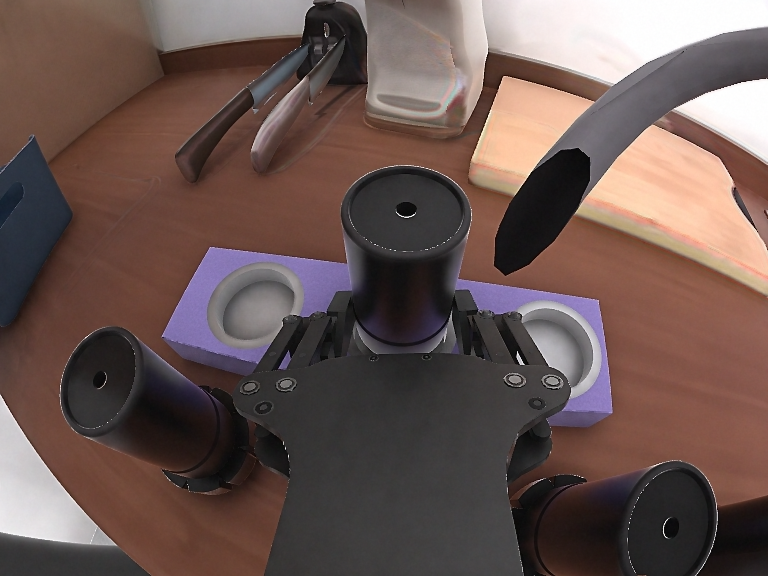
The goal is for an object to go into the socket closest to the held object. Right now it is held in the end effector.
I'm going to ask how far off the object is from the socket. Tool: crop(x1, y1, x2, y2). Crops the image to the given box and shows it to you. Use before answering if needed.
crop(240, 50, 570, 380)
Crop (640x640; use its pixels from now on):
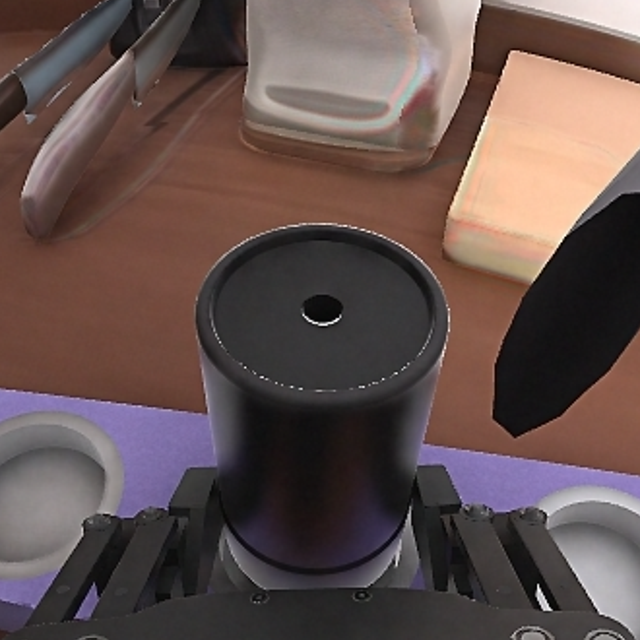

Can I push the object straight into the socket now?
No. Swing the object's top 4.2 degrees away from the viewer, pivoting on its lower end. Then slide it straight in.

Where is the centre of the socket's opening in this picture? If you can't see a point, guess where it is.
[310, 535]

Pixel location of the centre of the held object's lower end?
[313, 521]

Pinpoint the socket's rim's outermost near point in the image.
[306, 620]

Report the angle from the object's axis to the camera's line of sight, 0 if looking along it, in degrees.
26.7 degrees

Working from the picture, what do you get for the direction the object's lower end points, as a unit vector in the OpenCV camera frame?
[0.02, 0.52, 0.85]

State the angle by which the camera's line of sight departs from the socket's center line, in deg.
29.6 degrees

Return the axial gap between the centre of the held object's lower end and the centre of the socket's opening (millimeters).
7.1 mm

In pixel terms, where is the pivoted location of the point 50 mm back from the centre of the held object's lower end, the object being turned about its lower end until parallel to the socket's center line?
[319, 382]
